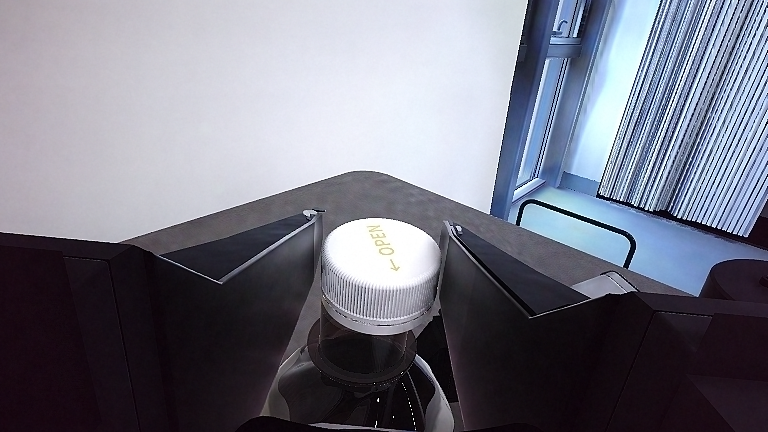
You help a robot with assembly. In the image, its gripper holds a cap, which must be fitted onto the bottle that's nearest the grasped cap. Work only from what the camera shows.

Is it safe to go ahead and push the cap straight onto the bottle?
Not yet. Swing the cap's top 3 degrees away from the camera, pivoting on its lower end. Move the cap 2.7 mm left. Then push it straight on.
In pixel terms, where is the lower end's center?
(377, 293)
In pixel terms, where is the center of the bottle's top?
(366, 302)
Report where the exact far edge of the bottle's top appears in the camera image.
(369, 276)
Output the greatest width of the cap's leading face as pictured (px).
113
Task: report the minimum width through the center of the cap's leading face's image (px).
75
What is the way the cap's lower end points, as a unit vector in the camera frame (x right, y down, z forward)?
[-0.08, 0.86, 0.50]
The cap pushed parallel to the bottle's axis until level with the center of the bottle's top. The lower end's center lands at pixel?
(376, 304)
